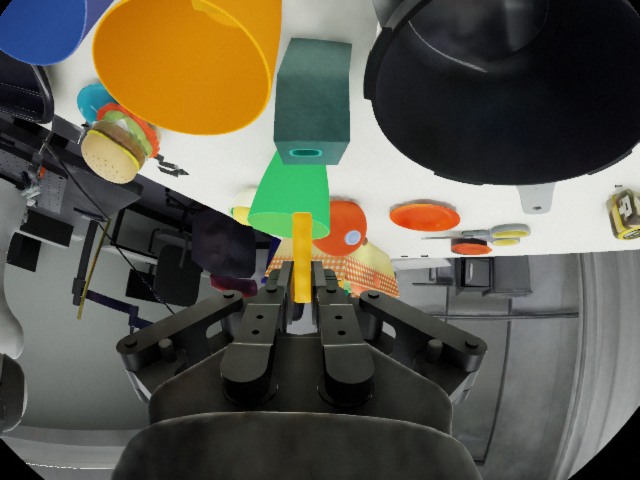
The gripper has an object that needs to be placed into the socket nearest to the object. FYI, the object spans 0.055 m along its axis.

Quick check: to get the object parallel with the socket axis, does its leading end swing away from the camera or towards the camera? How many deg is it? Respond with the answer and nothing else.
8 degrees away
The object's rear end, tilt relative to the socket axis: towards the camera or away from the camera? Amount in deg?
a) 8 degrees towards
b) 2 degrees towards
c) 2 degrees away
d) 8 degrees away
d
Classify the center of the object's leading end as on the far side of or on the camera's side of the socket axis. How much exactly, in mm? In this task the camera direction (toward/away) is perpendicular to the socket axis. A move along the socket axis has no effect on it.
Unclear from this view: somewhere between 1.0 mm to the camera's side and 9.0 mm to the far side. I'd look again from closer, or from another side.
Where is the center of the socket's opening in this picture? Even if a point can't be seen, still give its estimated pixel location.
(305, 153)
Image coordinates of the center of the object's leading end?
(302, 212)
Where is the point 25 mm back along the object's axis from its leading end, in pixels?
(302, 254)
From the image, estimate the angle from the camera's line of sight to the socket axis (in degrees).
75
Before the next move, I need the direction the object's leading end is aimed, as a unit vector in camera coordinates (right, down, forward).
[0.01, -0.98, -0.20]
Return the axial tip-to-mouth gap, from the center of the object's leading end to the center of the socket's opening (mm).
34.3
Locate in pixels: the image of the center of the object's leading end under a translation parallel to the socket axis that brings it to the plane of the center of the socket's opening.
(302, 154)
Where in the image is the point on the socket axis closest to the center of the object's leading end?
(305, 212)
